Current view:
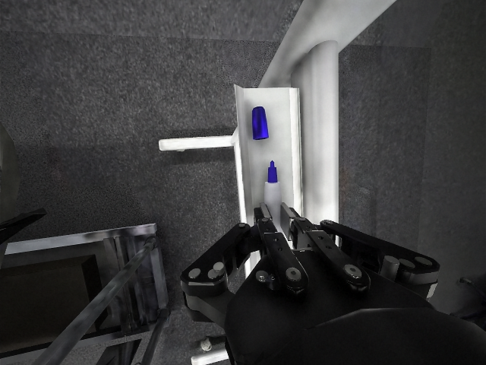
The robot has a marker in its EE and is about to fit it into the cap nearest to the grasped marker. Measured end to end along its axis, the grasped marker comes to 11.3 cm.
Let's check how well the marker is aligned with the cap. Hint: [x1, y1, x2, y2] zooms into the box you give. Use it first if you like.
[240, 100, 340, 200]
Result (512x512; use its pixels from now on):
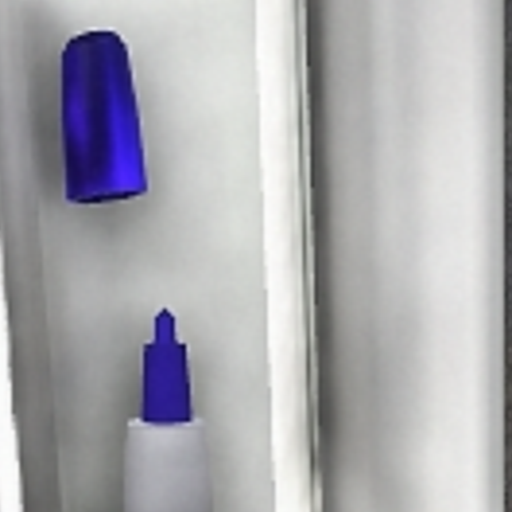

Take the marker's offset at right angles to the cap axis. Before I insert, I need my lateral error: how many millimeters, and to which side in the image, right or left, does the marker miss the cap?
9 mm, right

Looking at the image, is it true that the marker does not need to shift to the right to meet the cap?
Yes

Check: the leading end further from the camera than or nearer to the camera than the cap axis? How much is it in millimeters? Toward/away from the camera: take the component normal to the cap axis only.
Can't tell exactly from this view: somewhere between 5 mm nearer and 20 mm further. A closer look or another angle would help.
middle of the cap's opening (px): (107, 197)
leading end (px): (164, 307)
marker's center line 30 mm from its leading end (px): (167, 460)
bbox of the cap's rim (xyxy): [76, 191, 138, 202]
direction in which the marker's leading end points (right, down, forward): [-0.05, -0.99, -0.14]
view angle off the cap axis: 83 degrees
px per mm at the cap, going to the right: 5.3
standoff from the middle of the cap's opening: 22 mm
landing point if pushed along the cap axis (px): (154, 192)
